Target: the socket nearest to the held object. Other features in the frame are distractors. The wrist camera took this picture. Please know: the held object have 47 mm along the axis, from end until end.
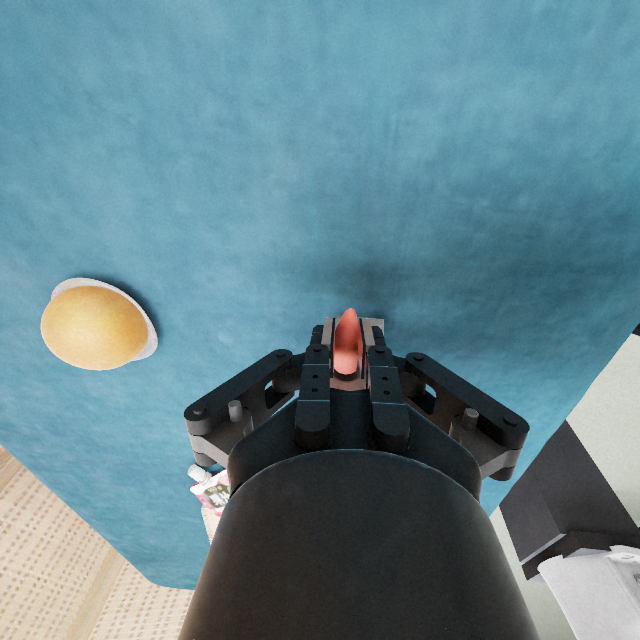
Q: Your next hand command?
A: Tilt the held object's back end 3° toward the viewer, pivoting on its leading end. Shift the held object 2 mm toward the viewer. Then push it straight in.
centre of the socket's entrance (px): x=345, y=371
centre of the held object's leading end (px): x=345, y=366
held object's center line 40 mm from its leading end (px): x=348, y=317
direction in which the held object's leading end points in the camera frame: [0.00, 0.83, 0.55]
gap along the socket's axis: 3 mm
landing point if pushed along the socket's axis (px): x=345, y=368
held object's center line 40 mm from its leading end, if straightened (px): x=347, y=319
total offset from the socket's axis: 2 mm
